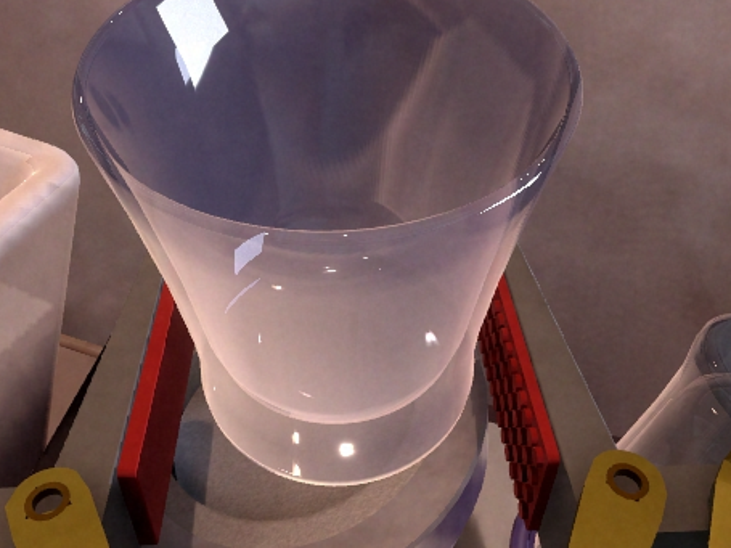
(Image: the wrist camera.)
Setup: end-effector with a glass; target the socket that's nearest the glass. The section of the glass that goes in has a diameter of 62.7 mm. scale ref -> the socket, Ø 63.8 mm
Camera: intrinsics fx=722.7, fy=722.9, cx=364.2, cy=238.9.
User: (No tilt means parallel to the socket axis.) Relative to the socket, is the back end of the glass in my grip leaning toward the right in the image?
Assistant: Yes
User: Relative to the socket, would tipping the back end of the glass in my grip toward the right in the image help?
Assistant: No
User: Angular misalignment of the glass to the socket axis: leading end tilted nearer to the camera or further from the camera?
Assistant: further
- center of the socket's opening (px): (287, 398)
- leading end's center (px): (337, 360)
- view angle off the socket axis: 38 degrees
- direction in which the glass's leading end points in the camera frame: [-0.02, 0.67, 0.74]
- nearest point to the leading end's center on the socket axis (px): (276, 367)
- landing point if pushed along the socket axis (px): (345, 393)
